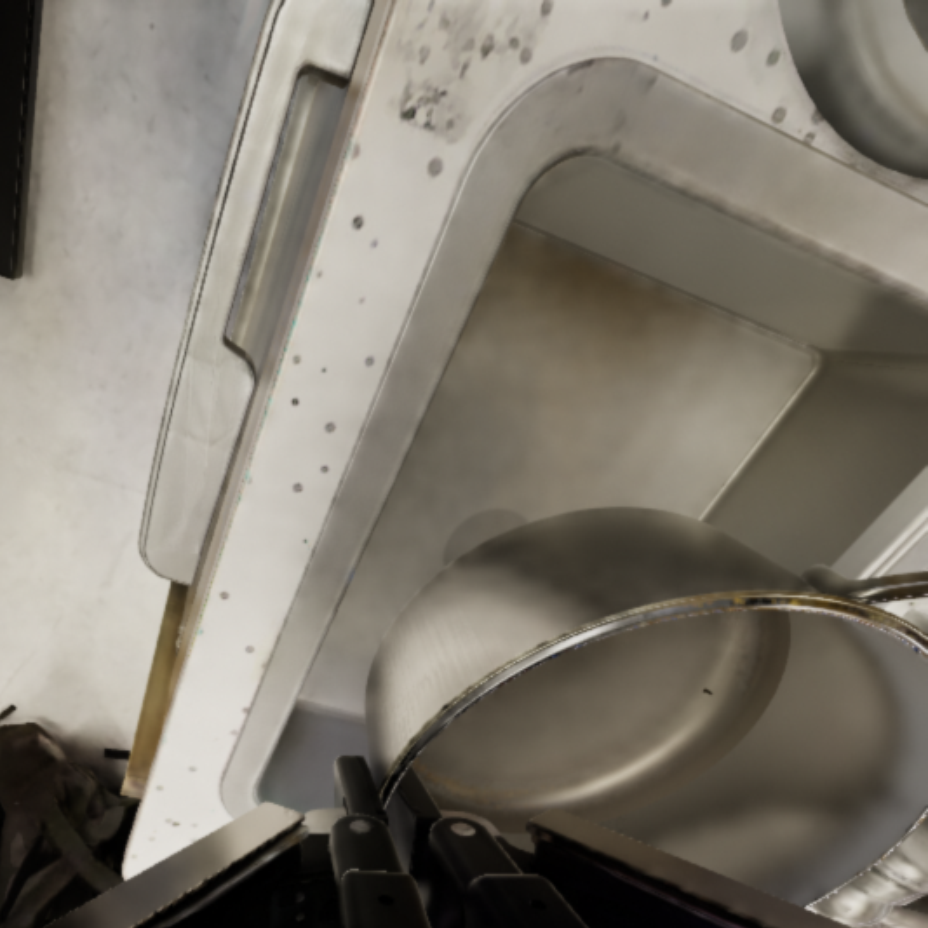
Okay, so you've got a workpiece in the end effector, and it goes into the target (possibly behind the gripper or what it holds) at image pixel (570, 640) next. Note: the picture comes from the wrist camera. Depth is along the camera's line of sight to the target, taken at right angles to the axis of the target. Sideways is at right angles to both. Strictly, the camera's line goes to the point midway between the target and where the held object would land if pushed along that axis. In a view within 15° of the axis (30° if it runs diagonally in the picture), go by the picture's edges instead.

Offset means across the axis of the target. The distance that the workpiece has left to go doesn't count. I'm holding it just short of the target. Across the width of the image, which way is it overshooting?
To the left.
